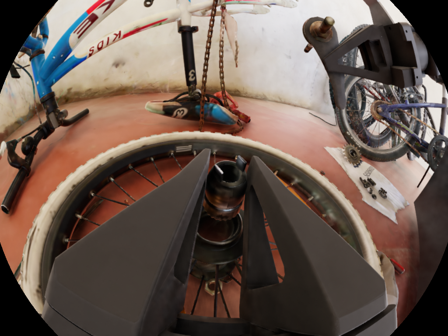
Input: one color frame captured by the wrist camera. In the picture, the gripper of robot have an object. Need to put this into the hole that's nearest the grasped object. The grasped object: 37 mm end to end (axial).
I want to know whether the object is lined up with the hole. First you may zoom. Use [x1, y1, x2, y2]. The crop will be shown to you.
[140, 140, 300, 300]
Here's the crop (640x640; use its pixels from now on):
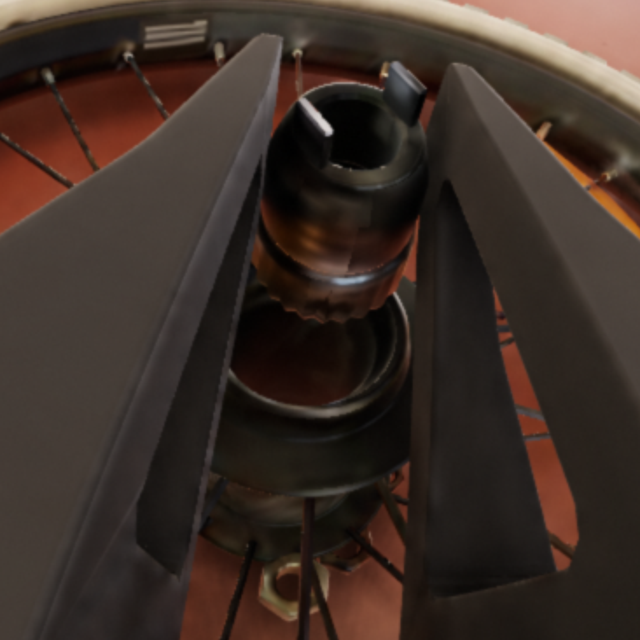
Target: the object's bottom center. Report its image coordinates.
(326, 261)
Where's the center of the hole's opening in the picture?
(303, 319)
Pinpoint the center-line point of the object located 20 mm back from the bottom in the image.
(343, 185)
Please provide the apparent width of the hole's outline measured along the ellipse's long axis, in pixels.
195
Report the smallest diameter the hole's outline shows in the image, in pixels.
156
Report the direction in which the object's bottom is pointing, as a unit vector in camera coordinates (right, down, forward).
[-0.13, 0.69, 0.72]
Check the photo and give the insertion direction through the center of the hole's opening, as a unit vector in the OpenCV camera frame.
[-0.15, 0.80, 0.59]
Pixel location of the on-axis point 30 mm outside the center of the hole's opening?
(327, 199)
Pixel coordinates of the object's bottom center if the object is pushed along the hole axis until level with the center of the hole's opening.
(312, 321)
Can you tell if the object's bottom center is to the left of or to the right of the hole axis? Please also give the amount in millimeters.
1.7 mm right
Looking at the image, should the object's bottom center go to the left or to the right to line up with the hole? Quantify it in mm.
1.7 mm left
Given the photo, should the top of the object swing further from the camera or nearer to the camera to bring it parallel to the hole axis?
Further
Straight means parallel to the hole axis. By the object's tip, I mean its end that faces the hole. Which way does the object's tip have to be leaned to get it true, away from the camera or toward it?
Toward
